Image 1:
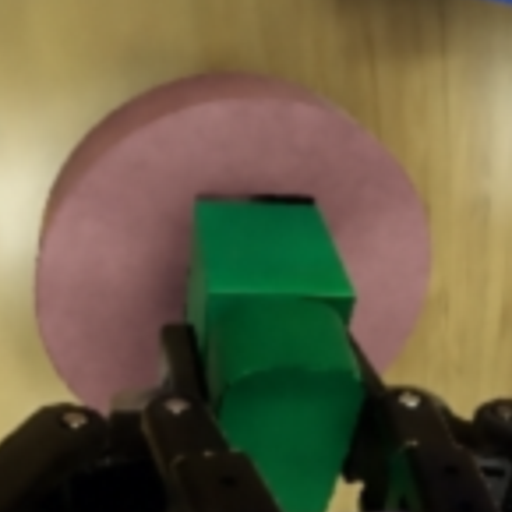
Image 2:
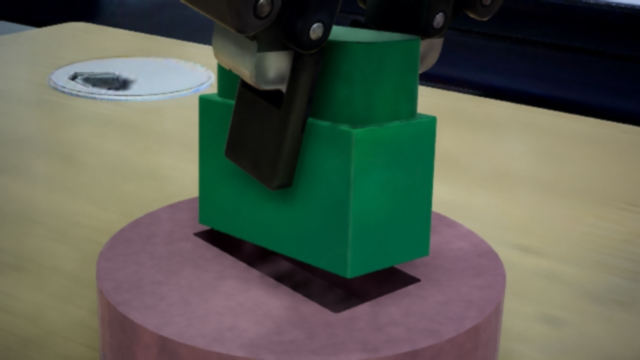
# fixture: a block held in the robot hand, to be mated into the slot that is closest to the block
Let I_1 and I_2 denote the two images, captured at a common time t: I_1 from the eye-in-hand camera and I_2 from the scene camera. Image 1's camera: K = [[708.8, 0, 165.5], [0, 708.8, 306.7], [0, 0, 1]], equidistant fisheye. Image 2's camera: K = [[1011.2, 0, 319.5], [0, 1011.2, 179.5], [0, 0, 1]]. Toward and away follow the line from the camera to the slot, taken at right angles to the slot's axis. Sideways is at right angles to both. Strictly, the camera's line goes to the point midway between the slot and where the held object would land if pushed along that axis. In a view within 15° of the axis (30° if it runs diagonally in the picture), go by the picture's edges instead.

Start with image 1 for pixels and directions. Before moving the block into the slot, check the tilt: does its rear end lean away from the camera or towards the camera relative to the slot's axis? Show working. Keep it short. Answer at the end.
If it were straight, the block would be seen about 34° from end-on
It's seen about 38° from end-on
Its rear end leans 38 - 34 = 4° away from the camera, so its leading end points towards the camera
=> away
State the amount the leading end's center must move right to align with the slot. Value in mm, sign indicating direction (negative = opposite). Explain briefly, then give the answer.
Leading end at (244, 306), slot at (242, 300)
Gap along the axis ≈ 5.8 mm
Pushed straight in, it lands at (240, 295)
Its miss has a component of 0.5 px left
Scale that way ≈ 3.63 px/mm
Offset = 0.5 / 3.63 = 0.1 mm
=> 0.1
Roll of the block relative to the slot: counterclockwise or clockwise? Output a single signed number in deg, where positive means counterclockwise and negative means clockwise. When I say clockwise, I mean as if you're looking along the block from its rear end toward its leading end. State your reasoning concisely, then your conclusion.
Across its leading end, its midline runs from (186, 305) to (300, 307)
Matched to the slot, that would run from (186, 303) to (300, 308)
So it's rolled about 2° counterclockwise
=> 2
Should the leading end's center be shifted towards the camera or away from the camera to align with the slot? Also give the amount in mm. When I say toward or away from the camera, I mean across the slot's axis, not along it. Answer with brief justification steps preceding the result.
Image 1: leading end at (244, 306), slot at (242, 300)
Image 2: leading end at (309, 238), slot at (302, 256)
Let g be the gap along the axis, d the offset away from image 1's camera, and s the offset to the right in image 1
s ≈ -0.1 mm
In image 1 it looks 1.7 mm out along the axis: 0.56 g + 0.83 d = 1.7
In image 2 it looks 5.0 mm out along the axis: 0.91 g + 0.17 d - 0.38 s = 5.0
Solving: g = 5.8 mm, d = -1.9 mm
=> away, 1.9 mm
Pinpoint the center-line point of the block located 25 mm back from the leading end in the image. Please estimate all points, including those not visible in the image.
(256, 368)
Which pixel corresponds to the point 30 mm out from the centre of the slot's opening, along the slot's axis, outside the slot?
(267, 364)
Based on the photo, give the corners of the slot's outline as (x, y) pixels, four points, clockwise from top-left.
(195, 192), (315, 196), (279, 388), (177, 391)
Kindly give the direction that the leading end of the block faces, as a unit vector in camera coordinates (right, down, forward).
[-0.03, -0.60, 0.80]
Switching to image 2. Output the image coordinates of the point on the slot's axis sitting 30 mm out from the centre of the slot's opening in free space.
(305, 155)
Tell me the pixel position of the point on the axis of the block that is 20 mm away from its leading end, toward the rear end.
(311, 168)
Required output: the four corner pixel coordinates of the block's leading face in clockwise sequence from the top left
(197, 223), (277, 206), (430, 255), (348, 279)
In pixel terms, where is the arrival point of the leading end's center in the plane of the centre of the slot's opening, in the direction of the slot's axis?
(308, 257)
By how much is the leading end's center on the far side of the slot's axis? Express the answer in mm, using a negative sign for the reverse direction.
-0.6
